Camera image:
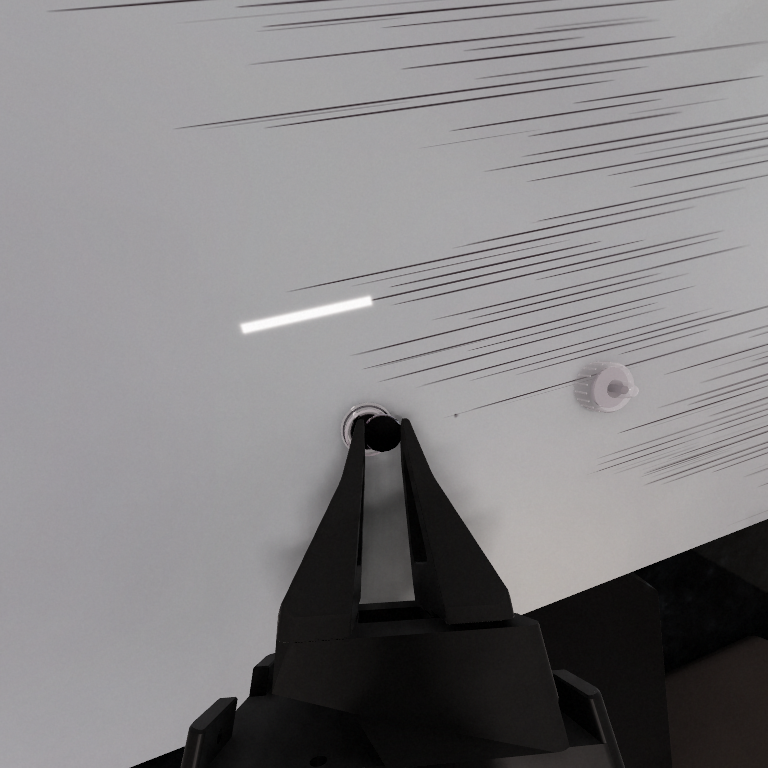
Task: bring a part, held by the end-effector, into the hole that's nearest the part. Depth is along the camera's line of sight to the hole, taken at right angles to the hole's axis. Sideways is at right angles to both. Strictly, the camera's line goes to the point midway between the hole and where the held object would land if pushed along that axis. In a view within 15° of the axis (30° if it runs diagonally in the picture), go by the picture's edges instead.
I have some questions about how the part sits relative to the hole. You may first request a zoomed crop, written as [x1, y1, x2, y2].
[350, 350, 450, 450]
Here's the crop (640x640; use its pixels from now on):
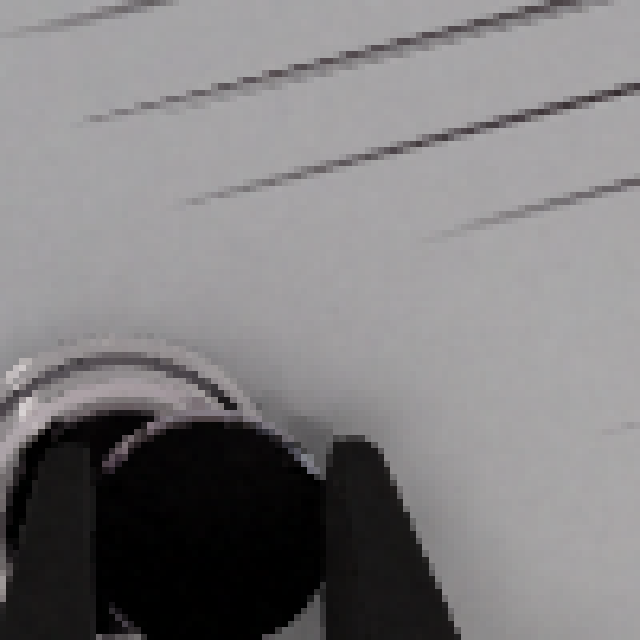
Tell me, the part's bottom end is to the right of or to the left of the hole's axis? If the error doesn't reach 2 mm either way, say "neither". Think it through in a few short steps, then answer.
Leading end at [207, 523], hole at [123, 532]
Gap along the axis ≈ 2.7 mm
Pushed straight in, it lands at [202, 513]
Its miss has a component of 79.4 px right
Scale that way ≈ 12.19 px/mm
Offset = 79.4 / 12.19 = 6.5 mm
=> Right
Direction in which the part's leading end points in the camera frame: [-0.06, -0.19, 0.98]
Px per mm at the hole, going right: 12.3
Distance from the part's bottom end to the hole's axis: 6.6 mm
